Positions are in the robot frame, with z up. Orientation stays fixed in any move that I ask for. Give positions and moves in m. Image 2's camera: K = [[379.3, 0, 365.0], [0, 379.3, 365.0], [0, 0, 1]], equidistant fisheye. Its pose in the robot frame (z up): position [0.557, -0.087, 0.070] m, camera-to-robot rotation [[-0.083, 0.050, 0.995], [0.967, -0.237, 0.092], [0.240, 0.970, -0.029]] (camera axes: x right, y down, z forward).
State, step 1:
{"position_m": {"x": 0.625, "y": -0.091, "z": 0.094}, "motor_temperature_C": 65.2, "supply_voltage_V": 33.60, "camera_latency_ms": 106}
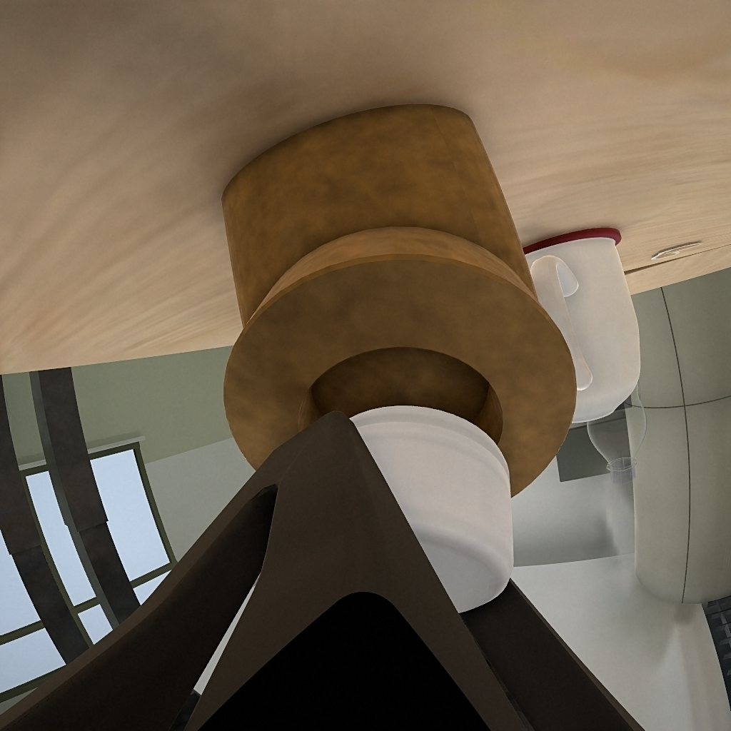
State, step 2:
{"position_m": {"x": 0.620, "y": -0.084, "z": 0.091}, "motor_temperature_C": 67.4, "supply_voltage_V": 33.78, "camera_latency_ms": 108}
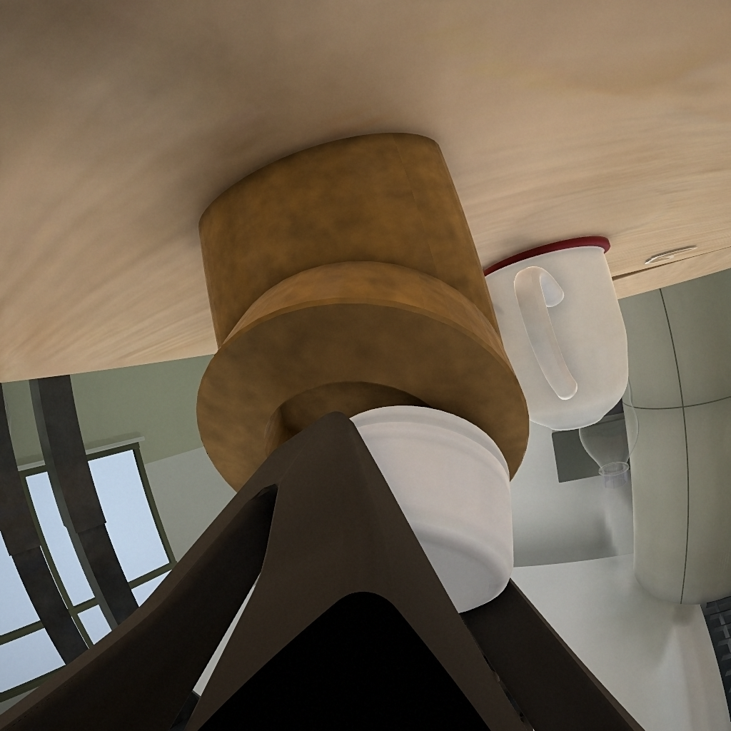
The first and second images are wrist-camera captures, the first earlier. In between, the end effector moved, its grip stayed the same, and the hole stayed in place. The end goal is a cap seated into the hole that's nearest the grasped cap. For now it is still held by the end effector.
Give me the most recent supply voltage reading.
33.78 V
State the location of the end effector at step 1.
{"x": 0.625, "y": -0.091, "z": 0.094}
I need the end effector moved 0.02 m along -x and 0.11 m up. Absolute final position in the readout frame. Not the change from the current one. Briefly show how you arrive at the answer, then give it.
Now at {"x": 0.620, "y": -0.084, "z": 0.091}
Move by {"x": -0.020, "y": 0.000, "z": 0.110}
x: 0.620 - 0.020 = 0.600
y: -0.084 + 0.000 = -0.084
z: 0.091 + 0.110 = 0.201
Final answer: {"x": 0.600, "y": -0.084, "z": 0.201}
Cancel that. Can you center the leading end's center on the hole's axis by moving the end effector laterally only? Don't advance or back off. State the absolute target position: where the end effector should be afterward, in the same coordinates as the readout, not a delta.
{"x": 0.622, "y": -0.093, "z": 0.089}
